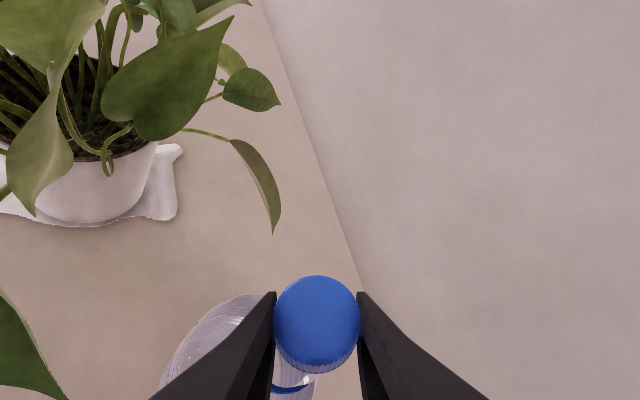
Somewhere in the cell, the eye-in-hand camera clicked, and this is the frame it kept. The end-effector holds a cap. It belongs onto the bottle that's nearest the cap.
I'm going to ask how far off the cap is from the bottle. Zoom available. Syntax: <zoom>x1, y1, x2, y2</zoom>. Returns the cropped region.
<zoom>220, 220, 400, 400</zoom>
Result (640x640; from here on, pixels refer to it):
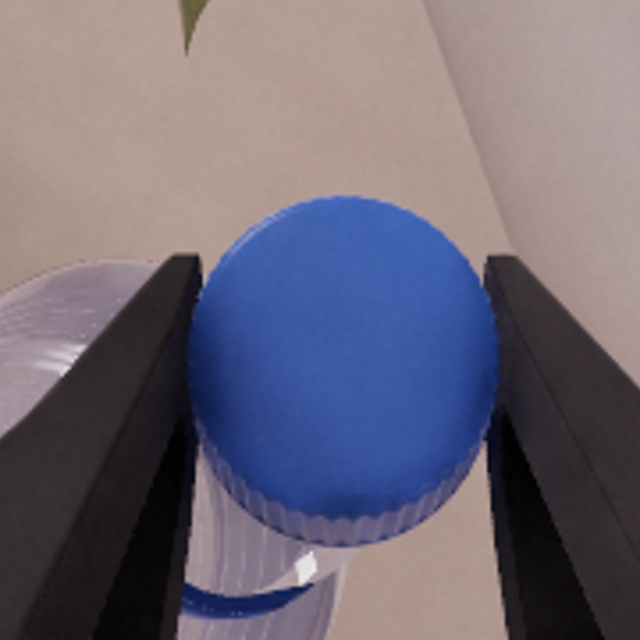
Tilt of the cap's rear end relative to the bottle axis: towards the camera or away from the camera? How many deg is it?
towards, 23 degrees
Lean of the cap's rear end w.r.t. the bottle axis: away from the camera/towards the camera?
towards
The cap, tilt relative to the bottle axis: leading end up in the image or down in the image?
down
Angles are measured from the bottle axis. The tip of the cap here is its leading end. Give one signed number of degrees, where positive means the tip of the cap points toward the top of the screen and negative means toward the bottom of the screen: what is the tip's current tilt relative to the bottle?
-12
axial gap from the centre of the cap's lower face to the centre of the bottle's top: 0.86 cm
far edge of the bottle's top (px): [381, 395]
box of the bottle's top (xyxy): [162, 312, 391, 586]
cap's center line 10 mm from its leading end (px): [343, 348]
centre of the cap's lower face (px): [341, 378]
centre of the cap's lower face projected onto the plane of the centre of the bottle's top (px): [304, 395]
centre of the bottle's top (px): [281, 440]
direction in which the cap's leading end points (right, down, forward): [-0.03, 0.60, 0.80]
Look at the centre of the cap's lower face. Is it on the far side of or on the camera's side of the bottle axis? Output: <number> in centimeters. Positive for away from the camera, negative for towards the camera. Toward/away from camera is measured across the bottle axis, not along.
0.41
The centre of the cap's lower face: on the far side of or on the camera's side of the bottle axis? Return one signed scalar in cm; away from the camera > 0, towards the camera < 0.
0.41
